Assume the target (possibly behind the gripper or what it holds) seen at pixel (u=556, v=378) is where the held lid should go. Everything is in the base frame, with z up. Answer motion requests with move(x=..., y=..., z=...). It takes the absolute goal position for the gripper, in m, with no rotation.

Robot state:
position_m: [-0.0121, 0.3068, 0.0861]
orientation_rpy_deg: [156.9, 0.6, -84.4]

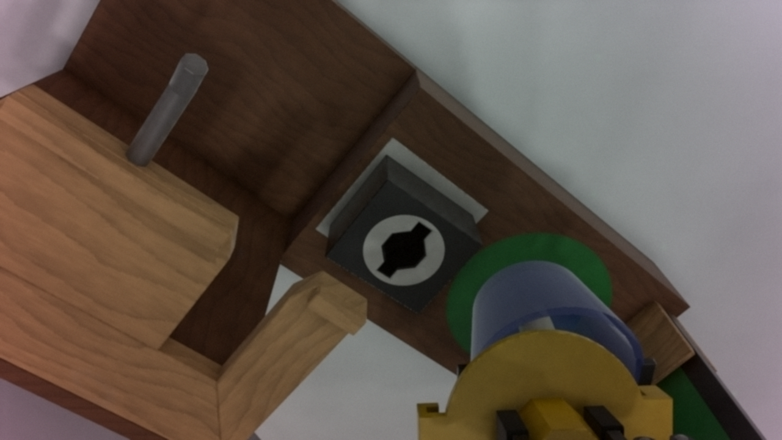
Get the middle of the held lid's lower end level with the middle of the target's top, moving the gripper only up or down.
move(x=-0.0121, y=0.3068, z=0.0666)
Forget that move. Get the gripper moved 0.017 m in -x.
move(x=-0.0291, y=0.3068, z=0.0861)
